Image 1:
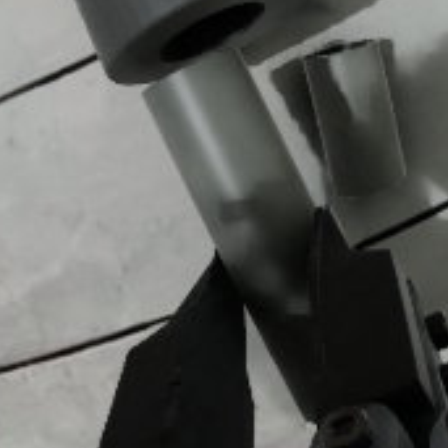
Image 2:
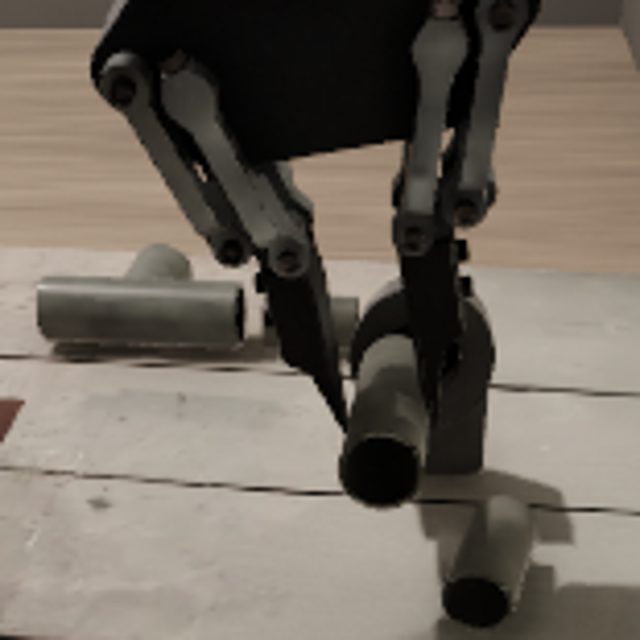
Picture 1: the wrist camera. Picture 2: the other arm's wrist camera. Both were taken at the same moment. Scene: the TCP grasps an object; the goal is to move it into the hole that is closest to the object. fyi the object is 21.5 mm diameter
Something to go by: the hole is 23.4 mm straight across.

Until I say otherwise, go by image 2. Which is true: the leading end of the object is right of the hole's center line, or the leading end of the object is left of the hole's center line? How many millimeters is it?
8 mm left
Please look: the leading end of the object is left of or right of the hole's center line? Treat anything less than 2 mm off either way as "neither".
left
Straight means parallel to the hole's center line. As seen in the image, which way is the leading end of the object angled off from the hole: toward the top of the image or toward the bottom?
top
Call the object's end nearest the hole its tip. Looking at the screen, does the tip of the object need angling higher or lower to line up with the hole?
Lower
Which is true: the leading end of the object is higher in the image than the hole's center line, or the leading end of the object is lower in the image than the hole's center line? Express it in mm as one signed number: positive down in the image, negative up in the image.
3
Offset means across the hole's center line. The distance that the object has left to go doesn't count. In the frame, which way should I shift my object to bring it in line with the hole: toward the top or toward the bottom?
top
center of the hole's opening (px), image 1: (212, 33)
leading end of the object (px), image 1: (189, 71)
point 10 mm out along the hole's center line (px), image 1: (234, 78)
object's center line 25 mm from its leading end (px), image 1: (244, 183)
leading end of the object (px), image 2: (395, 370)
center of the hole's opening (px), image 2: (421, 359)
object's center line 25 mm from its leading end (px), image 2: (391, 398)
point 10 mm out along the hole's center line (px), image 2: (420, 366)
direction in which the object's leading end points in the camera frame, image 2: [0.12, -0.50, 0.86]
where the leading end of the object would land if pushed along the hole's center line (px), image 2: (396, 367)
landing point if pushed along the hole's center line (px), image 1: (181, 53)
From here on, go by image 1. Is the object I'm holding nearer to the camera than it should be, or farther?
It's farther than it should be.
